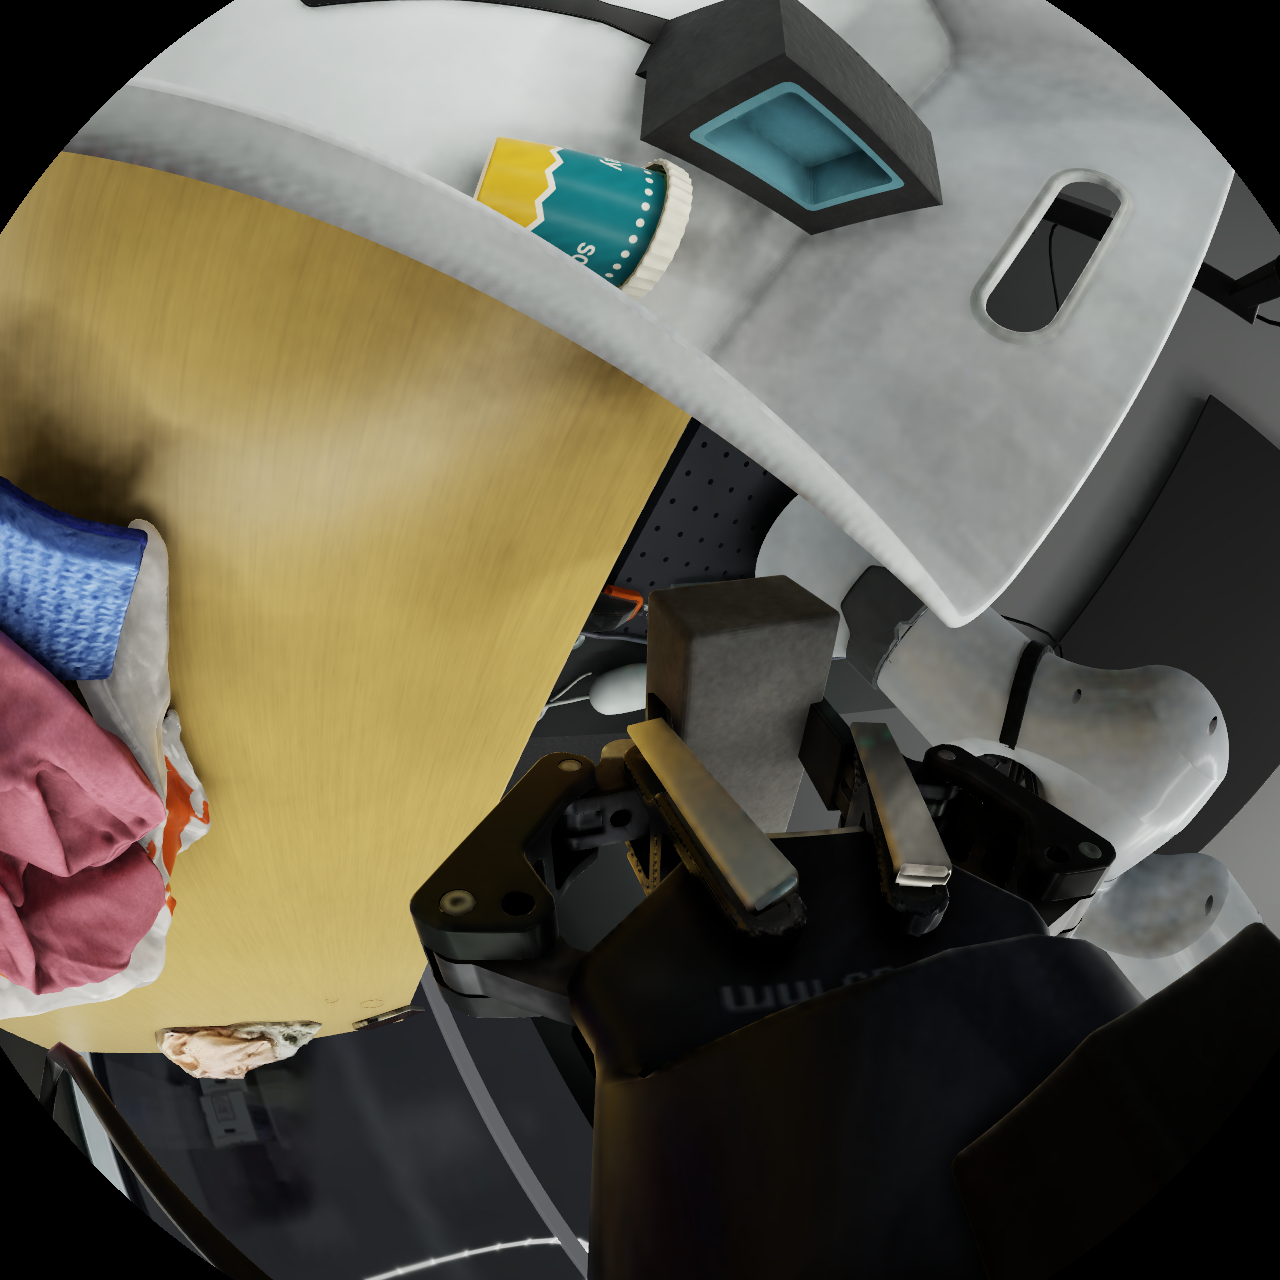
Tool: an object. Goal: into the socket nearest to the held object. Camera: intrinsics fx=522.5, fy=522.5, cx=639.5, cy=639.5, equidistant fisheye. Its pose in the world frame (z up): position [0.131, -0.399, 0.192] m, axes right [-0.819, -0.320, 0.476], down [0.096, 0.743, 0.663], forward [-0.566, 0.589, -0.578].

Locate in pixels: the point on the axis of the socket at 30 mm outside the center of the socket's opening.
x=806, y=228

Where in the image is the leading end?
x=745, y=599

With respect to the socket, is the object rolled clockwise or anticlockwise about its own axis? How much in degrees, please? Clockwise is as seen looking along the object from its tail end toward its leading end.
17° anticlockwise

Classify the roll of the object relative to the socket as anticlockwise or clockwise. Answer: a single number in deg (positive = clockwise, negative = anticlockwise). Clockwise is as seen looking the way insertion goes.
-17

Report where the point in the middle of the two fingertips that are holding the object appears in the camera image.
x=733, y=719

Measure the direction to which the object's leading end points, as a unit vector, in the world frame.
[0.18, -0.94, -0.30]

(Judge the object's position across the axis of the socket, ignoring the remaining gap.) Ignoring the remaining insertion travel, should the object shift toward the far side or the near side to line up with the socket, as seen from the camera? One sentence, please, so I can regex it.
It should shift toward the near side.

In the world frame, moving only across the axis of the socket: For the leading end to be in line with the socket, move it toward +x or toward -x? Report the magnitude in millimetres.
3.6 mm -x

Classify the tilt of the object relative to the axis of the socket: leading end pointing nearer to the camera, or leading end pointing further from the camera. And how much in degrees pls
14° nearer

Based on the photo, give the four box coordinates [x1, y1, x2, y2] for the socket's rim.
[700, 89, 896, 206]

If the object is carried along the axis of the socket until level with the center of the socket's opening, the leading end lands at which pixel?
x=764, y=163

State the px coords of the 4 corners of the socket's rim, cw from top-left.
x=700, y=137, x=792, y=89, x=896, y=181, x=809, y=206

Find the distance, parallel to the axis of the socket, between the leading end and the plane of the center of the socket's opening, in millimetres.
143.3 mm

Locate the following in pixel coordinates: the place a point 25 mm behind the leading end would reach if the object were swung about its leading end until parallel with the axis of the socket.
x=736, y=681

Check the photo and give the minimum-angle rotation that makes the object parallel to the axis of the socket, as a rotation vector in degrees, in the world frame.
[10, 5, -9]

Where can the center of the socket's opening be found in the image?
x=803, y=155

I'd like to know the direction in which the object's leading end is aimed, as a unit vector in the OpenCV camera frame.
[0.01, -0.88, -0.48]

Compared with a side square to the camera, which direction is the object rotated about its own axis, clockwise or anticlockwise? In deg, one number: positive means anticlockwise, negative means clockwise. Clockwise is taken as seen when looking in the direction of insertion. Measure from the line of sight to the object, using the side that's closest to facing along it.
-32

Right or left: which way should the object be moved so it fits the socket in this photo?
right

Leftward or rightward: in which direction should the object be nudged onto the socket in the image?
Rightward

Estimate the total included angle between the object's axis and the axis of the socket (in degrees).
14
